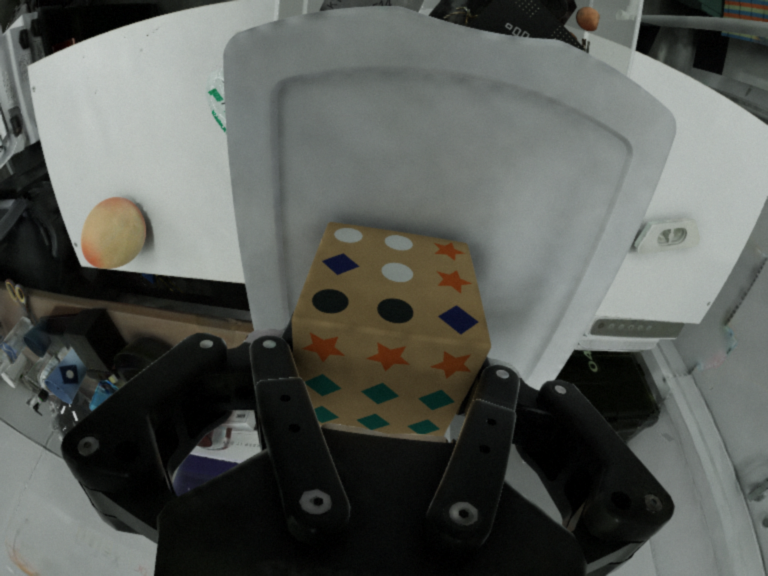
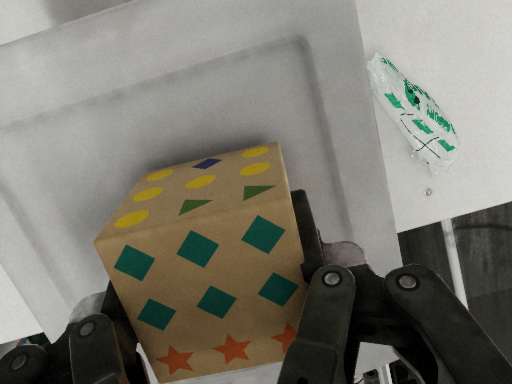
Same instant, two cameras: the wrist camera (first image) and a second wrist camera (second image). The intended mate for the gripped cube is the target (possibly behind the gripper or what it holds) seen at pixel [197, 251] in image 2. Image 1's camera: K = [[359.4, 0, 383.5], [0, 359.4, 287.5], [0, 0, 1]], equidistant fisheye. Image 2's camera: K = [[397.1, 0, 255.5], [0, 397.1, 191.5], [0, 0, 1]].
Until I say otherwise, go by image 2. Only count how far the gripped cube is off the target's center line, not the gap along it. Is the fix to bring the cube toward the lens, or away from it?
Away from the lens, 21.8 mm.
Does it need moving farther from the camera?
Yes.
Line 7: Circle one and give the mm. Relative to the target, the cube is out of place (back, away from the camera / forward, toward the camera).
Forward, toward the camera, 21.8 mm
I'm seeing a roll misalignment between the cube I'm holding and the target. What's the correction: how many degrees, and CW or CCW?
2° CCW
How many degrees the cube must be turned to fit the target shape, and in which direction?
2° counterclockwise
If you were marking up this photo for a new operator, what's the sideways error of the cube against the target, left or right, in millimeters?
Right, 10.8 mm
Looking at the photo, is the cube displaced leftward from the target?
No
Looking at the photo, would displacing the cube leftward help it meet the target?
Yes
